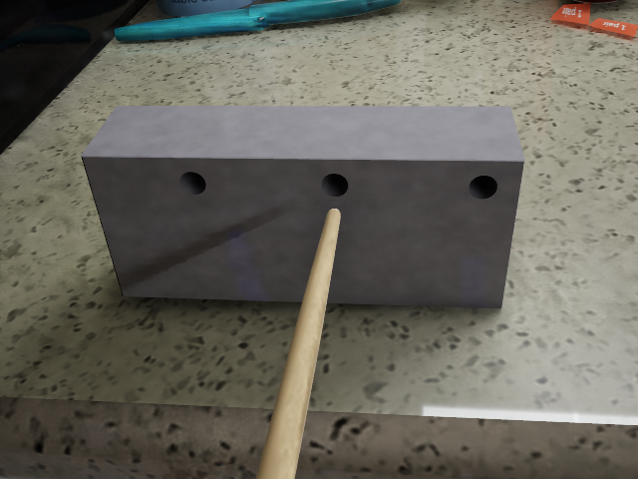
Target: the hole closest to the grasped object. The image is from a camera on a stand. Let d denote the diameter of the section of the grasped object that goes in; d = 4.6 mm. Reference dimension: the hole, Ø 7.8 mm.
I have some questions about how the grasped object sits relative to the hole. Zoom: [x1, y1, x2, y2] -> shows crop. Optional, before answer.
[240, 130, 420, 310]
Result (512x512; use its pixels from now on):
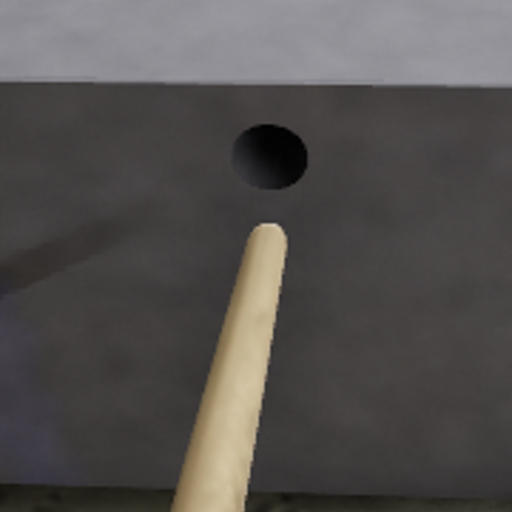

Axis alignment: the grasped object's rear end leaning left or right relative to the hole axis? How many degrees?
Left, 2°

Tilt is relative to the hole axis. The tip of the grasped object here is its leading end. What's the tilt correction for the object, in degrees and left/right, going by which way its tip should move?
2° left

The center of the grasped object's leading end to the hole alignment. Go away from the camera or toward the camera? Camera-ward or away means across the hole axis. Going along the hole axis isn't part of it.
Away

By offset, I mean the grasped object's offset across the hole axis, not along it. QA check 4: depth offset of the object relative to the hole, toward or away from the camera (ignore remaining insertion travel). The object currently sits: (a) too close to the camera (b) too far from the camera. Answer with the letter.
a

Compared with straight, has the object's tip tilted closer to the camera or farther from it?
Farther from the camera.

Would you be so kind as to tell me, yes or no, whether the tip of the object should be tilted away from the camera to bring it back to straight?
No

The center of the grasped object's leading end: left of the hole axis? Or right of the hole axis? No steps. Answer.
Right

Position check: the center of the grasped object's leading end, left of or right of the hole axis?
Right
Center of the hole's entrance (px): [269, 157]
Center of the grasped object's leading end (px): [269, 231]
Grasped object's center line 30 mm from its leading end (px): [228, 418]
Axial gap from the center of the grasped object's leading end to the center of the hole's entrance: 0.0156 m
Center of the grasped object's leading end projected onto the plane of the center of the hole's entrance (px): [282, 142]
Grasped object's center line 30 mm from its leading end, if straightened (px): [240, 441]
